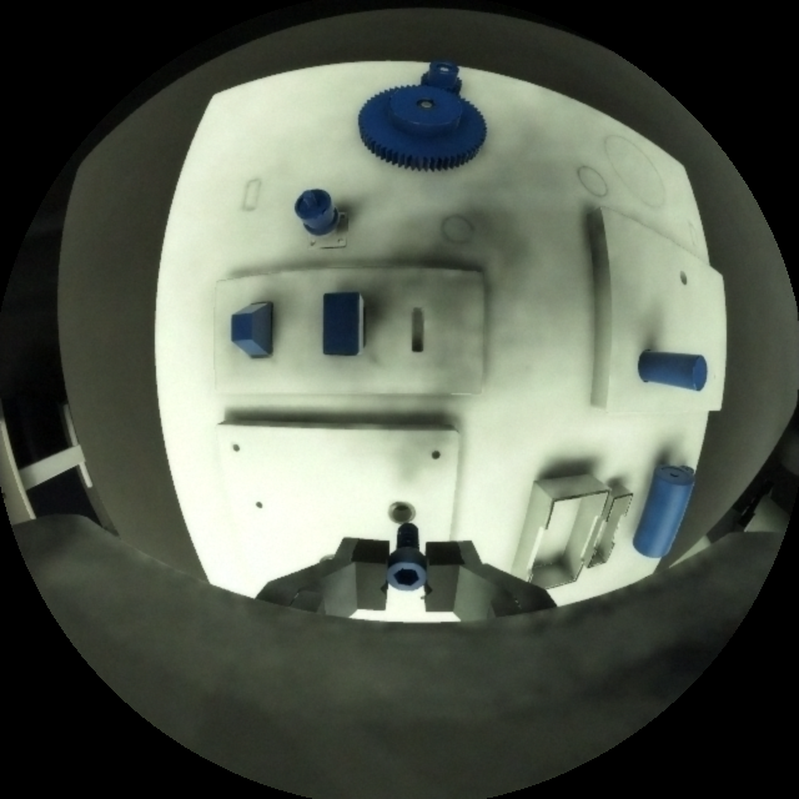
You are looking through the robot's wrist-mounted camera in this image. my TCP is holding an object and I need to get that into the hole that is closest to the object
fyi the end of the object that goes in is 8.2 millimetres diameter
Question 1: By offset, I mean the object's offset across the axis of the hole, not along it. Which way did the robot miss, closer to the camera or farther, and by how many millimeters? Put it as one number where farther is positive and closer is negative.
-4.2 mm

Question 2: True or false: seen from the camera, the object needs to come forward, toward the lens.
False

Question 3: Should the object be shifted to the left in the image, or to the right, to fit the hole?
It should be shifted to the left.

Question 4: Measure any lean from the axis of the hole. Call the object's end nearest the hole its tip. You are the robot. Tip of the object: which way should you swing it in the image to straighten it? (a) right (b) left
b

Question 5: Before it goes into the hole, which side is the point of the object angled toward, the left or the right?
It's angled toward the right.

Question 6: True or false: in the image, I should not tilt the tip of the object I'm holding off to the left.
False

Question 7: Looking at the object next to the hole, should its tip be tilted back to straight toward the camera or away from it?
Its tip should be tilted back toward the camera.

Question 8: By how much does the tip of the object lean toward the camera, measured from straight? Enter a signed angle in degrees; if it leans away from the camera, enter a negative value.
-6°
